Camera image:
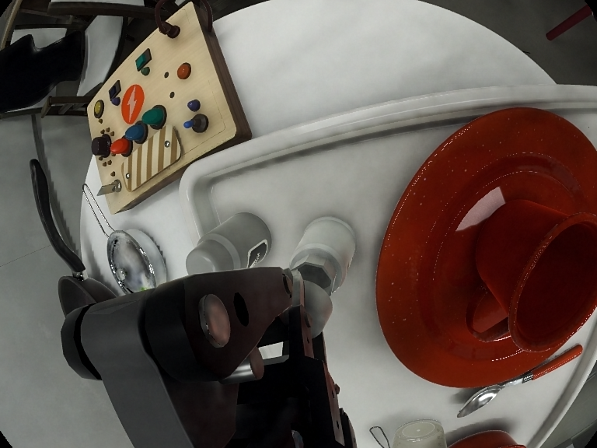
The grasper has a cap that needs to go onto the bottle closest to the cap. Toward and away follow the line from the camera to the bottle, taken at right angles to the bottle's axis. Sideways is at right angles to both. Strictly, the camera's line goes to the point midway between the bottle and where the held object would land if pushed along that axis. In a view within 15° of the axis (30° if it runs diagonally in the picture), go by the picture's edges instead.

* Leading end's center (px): [303, 304]
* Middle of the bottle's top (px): [310, 283]
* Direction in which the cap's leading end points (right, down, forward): [0.30, -0.35, 0.89]
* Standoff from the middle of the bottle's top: 10 mm
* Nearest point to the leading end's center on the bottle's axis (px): [306, 291]
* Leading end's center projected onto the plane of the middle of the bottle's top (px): [307, 295]
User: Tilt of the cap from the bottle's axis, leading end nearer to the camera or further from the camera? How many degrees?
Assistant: 6° nearer
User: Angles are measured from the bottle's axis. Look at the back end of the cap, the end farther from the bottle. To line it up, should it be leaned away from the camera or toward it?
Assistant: Toward it
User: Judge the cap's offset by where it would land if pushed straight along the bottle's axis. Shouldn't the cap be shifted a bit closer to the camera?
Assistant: Yes
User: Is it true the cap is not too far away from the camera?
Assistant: No
